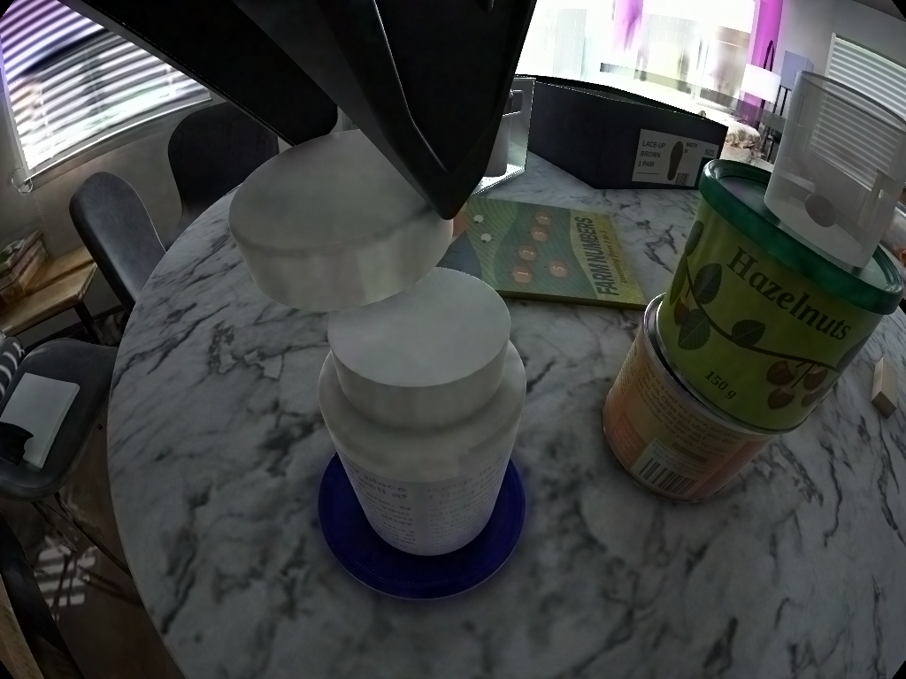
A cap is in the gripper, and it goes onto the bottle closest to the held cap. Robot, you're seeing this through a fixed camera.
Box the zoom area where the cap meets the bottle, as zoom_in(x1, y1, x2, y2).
zoom_in(160, 20, 650, 510)
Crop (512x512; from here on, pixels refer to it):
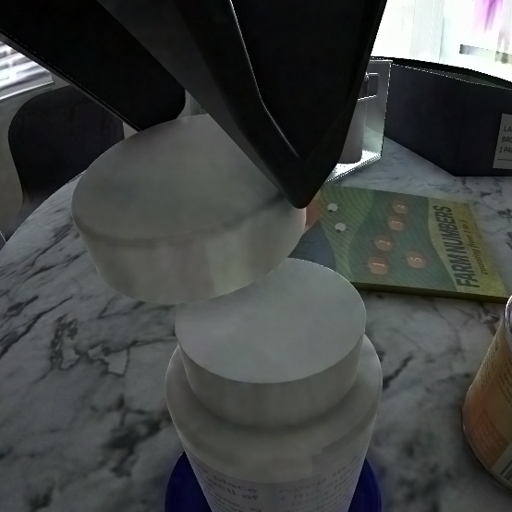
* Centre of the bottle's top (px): (270, 308)
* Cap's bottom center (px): (196, 221)
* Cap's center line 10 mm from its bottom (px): (188, 183)
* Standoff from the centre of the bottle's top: 14.6 mm
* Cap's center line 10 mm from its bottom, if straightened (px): (191, 178)
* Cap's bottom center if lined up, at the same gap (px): (267, 248)

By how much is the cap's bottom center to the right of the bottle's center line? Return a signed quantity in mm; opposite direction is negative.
-13.5

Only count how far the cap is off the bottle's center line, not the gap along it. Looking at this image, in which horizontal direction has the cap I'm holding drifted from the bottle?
To the left.

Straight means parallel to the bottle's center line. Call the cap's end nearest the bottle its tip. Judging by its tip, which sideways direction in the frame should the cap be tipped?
Left

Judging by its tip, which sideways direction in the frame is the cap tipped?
Right

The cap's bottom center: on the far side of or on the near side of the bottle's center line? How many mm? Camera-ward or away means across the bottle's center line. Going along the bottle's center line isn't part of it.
Far side, 14.2 mm

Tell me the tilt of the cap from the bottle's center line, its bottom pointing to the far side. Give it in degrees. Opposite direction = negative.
11

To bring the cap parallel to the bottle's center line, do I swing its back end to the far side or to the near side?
Far side
